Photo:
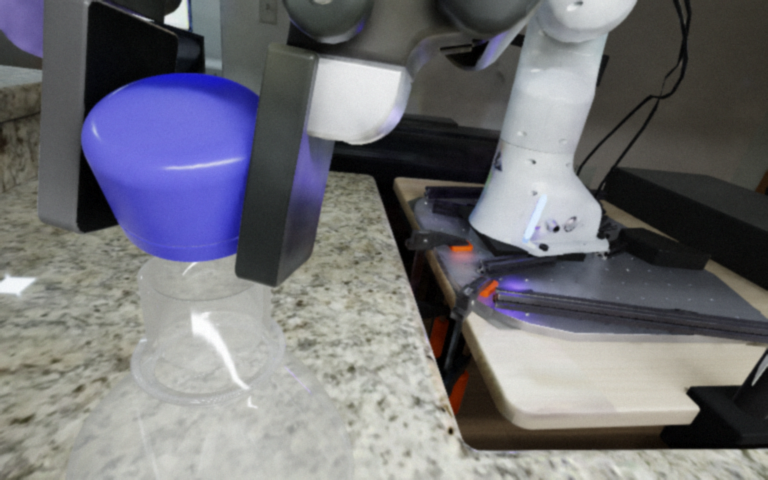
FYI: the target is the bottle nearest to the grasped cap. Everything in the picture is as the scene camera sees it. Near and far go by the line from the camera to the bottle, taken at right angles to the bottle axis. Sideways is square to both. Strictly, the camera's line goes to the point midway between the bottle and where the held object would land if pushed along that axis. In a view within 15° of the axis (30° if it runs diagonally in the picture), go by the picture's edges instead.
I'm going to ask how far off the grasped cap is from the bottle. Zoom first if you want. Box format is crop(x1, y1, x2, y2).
crop(0, 10, 370, 380)
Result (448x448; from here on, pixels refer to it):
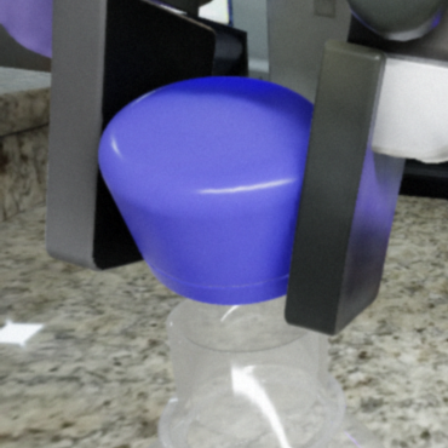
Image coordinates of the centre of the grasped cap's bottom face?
(250, 231)
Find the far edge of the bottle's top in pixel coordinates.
(250, 280)
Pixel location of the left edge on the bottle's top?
(165, 320)
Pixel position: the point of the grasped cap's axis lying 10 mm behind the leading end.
(235, 182)
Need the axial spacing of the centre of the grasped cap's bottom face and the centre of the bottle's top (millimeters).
14.5
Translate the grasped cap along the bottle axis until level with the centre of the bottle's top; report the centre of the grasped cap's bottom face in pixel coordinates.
(255, 308)
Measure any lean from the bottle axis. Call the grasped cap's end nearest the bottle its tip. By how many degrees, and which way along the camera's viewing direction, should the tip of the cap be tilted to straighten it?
22° toward the camera
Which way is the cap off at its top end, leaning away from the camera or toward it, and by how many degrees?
Toward the camera, 22°
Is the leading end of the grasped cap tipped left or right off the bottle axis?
right
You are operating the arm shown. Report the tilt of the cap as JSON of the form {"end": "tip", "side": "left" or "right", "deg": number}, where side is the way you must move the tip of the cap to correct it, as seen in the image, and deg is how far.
{"end": "tip", "side": "left", "deg": 9}
